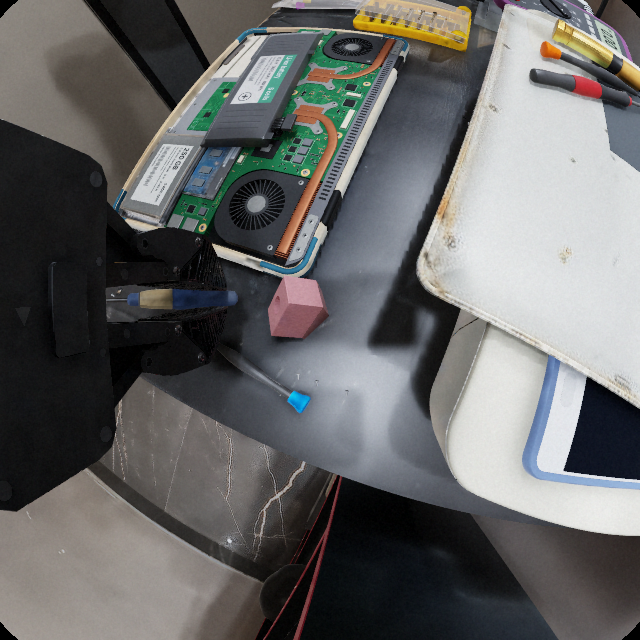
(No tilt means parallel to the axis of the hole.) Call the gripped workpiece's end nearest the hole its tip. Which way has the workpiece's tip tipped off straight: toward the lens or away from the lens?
Away from the lens, by 3°.
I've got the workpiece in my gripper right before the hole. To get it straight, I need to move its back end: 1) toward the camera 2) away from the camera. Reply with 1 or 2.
2
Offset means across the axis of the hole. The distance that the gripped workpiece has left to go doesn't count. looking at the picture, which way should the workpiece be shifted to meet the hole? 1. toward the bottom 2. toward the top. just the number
1
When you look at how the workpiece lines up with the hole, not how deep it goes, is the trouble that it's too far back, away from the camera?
Yes
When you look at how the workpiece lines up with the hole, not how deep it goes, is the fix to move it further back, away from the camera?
No
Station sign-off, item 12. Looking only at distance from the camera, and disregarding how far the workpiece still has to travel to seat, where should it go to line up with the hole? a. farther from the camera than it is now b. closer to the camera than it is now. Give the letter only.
b
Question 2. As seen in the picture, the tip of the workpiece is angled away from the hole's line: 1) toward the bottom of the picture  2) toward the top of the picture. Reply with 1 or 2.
2
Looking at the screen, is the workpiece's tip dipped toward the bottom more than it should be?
No
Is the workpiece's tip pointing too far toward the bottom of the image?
No
